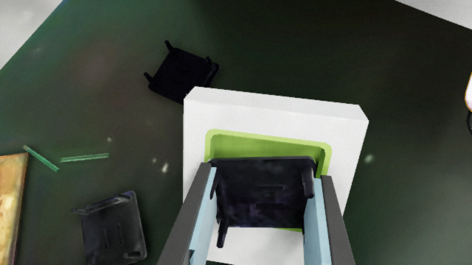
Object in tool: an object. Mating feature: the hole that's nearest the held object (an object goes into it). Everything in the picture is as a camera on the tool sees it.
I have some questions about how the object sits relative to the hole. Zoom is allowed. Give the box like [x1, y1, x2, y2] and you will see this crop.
[140, 15, 390, 265]
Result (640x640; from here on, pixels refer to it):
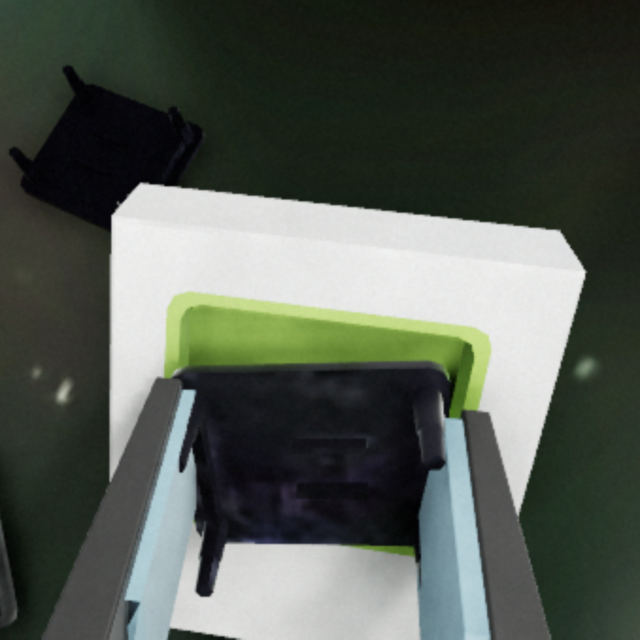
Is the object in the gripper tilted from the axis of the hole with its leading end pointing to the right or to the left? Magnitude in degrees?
1° left
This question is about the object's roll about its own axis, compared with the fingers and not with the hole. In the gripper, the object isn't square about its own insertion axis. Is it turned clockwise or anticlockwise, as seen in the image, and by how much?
anticlockwise, 9°
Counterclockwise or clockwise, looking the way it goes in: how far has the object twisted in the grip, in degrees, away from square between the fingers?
counterclockwise, 9 degrees
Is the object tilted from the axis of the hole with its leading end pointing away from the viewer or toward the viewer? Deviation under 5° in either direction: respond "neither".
toward
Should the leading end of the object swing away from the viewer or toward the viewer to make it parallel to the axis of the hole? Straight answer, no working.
away
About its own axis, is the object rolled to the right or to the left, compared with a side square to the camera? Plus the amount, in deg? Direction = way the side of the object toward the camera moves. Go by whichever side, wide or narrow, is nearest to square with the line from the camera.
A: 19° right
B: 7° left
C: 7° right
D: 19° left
B
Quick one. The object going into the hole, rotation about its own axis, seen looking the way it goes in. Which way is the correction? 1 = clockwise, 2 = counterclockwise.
1
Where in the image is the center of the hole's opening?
(312, 432)
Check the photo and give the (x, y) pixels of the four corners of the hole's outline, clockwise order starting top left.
(180, 302), (479, 339), (431, 550), (170, 511)
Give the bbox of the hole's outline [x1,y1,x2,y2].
[170, 302, 479, 550]
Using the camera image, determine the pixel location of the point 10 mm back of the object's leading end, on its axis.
(310, 497)
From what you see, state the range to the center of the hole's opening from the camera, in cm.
14.5 cm
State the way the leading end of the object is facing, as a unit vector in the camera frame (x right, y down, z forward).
[0.11, -0.54, 0.84]
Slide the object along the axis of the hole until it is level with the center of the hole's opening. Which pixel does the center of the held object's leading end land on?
(315, 436)
